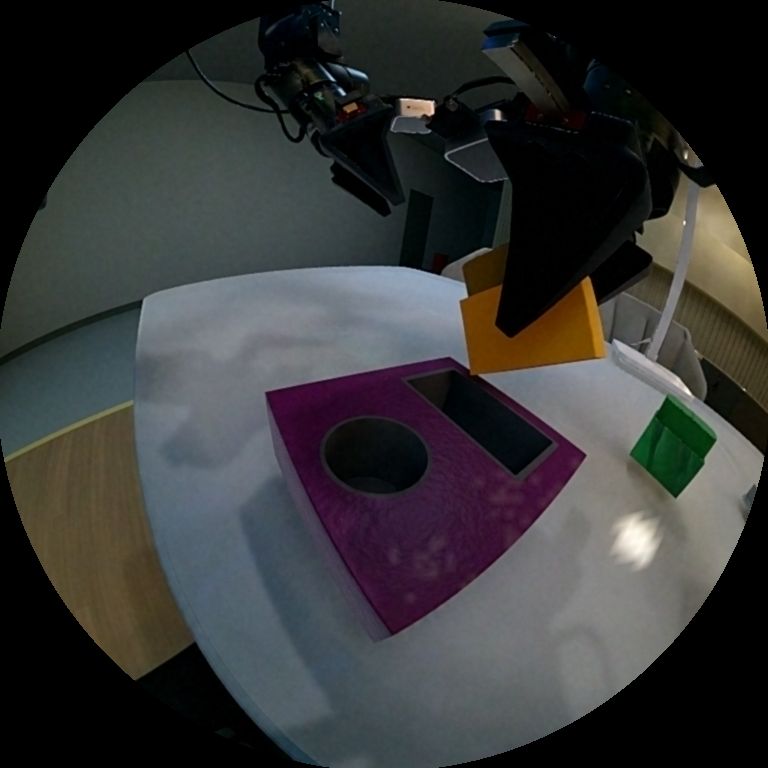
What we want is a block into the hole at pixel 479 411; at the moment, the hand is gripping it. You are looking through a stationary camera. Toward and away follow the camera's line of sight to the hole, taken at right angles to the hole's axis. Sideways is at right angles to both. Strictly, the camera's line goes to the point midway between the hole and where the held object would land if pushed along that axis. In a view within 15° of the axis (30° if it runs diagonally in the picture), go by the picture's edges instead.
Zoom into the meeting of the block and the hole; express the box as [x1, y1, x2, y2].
[310, 200, 700, 590]
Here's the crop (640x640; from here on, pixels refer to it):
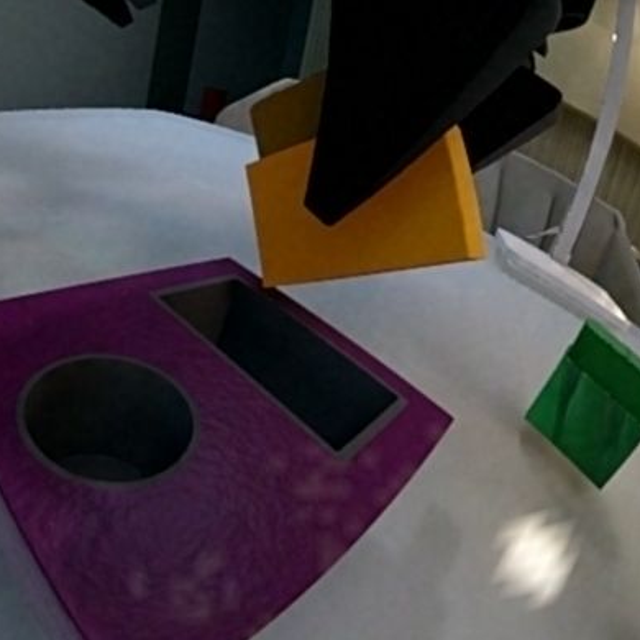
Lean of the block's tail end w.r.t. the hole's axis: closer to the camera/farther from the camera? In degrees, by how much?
farther, 21°
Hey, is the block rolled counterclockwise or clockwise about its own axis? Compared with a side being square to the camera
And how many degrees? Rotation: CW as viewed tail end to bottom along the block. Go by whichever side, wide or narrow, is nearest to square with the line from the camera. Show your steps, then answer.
Across its bottom, its midline runs from [290, 285] to [479, 258]
Square to the camera, that would run from [275, 286] to [478, 259]
So it's rolled about 22° clockwise
Answer: clockwise, 22°
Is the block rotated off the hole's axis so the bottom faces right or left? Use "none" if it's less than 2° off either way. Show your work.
Bottom at [376, 273]
10 mm back along its center line: [371, 238]
If it were straight, that would be at [389, 241]
The difference has a component of 17.0 px left
At about 3.45 px/mm, that's 17.0 / 3.45 = 4.9 mm
Its tail end leans asin(4.9 / 10) = 29° that way, so its bottom points right
Answer: right
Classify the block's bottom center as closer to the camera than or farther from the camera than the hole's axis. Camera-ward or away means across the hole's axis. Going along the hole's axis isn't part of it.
farther
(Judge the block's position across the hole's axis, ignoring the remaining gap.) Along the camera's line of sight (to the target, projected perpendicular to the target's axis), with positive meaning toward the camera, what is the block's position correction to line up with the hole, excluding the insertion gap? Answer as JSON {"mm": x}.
{"mm": 24.7}
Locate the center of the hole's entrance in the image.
[278, 346]
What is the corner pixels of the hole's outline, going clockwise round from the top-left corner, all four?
[156, 296], [236, 278], [399, 397], [337, 452]
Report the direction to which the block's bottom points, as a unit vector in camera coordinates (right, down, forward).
[0.12, 0.99, -0.02]
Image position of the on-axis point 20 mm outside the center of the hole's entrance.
[303, 279]
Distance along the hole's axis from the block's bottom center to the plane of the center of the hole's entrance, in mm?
20.6 mm
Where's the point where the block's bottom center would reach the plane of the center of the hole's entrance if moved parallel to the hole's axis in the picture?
[350, 332]
